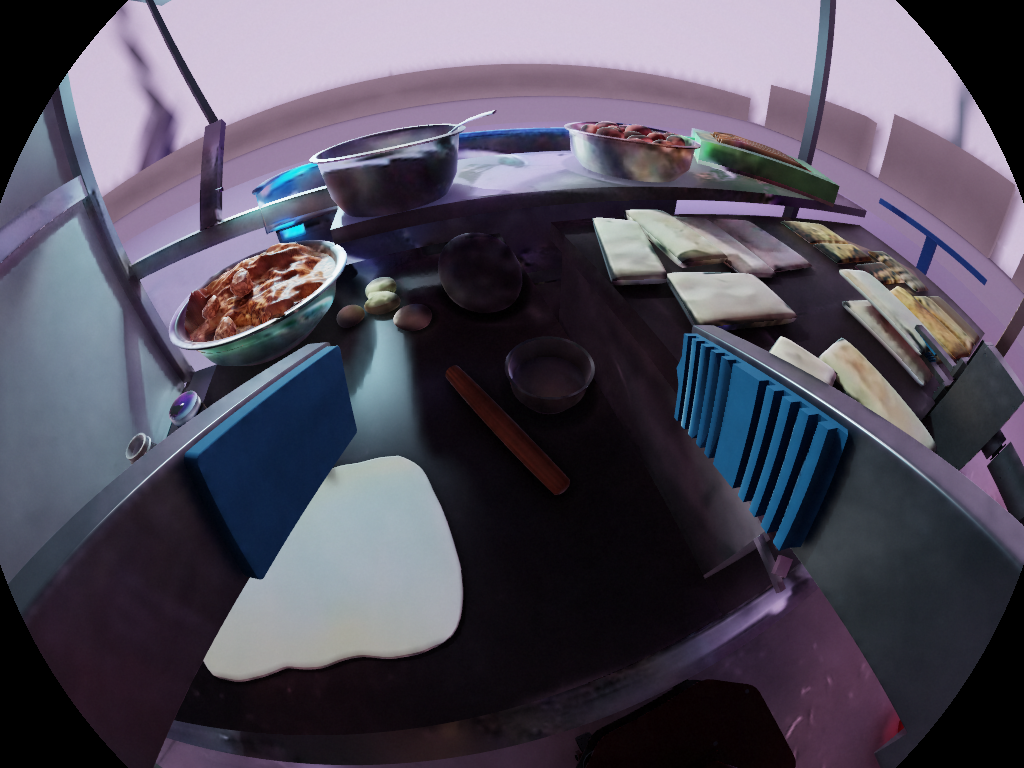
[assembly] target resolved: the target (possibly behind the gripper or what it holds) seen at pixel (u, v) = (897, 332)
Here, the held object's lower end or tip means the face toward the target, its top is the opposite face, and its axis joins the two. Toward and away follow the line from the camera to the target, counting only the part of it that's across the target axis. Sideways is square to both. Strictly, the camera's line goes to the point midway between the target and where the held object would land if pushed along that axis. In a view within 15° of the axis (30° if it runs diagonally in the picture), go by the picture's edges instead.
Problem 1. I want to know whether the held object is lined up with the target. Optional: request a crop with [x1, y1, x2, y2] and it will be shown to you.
[810, 200, 1000, 390]
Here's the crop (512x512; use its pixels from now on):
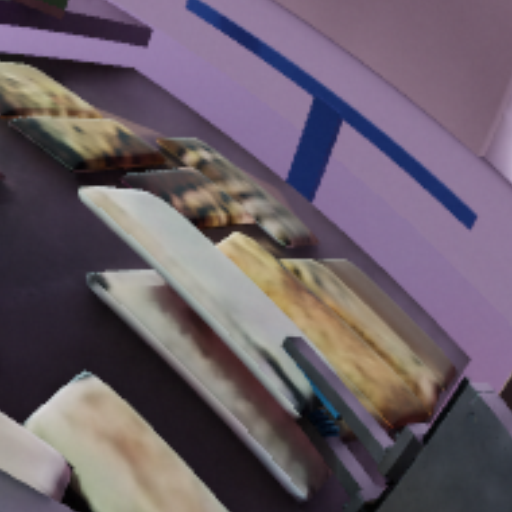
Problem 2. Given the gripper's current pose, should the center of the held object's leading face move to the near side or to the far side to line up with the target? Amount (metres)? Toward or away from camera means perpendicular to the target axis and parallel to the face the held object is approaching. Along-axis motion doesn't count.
Unclear from this view: somewhere between 0.0080 m to the far side and 0.0280 m to the far side. A closer look or another angle would help.
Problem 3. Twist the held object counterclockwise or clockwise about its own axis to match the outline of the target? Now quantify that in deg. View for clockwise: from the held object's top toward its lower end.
counterclockwise, 6.0°
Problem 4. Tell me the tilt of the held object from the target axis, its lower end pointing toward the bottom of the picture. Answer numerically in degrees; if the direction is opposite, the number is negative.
-0.5
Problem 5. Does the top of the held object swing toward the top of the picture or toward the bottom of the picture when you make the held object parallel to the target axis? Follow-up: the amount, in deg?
up, 0.5°
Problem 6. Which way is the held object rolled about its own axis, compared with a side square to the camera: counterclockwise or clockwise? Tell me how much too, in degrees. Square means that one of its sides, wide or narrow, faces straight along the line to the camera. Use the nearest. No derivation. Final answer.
clockwise, 19.2°
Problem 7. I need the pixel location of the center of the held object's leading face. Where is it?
[213, 299]
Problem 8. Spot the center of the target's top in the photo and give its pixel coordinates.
[234, 357]
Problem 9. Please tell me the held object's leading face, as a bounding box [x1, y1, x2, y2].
[89, 202, 329, 419]
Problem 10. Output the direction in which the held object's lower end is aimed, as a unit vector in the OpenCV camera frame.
[0.01, 0.68, 0.73]
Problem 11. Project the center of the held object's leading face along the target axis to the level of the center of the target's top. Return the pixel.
[194, 333]
